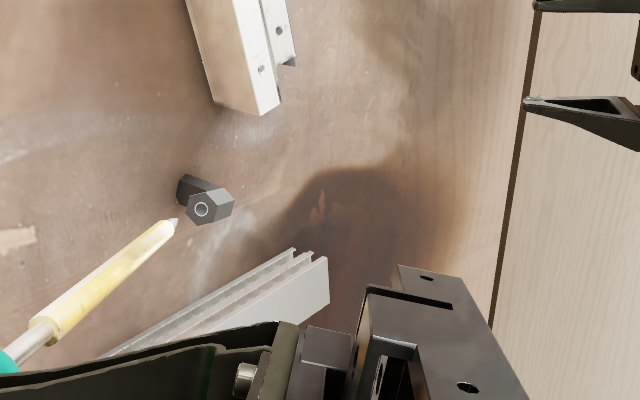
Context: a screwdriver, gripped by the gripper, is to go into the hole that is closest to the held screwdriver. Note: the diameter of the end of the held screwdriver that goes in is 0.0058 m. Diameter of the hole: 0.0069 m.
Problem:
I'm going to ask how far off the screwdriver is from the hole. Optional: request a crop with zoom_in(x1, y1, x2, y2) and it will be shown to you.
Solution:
zoom_in(130, 170, 230, 270)
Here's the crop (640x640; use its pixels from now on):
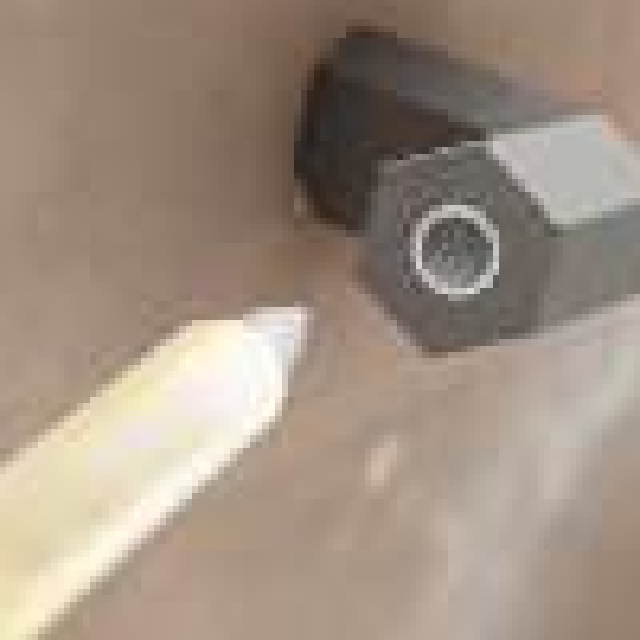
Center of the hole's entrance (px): (456, 251)
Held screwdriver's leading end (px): (296, 318)
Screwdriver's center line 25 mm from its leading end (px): (223, 380)
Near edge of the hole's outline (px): (491, 240)
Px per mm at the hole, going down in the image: 11.4
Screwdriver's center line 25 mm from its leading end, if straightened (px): (165, 361)
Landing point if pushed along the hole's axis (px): (438, 272)

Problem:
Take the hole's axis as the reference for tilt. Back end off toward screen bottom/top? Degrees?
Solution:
Toward screen bottom, 6°

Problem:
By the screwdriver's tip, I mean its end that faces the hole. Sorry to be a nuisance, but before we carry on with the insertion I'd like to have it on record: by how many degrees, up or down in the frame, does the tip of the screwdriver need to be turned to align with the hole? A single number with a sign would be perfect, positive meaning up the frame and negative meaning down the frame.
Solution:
-6°

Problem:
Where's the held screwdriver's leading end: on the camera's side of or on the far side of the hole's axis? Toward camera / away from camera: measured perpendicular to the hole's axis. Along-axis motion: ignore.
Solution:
Far side

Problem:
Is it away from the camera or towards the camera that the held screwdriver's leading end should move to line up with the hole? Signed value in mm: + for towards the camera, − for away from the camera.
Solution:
2

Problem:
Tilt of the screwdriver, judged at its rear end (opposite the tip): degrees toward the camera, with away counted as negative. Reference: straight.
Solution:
9°

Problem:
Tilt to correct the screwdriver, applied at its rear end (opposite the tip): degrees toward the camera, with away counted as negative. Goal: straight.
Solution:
-9°
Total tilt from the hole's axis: 11°
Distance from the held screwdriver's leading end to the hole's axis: 3 mm
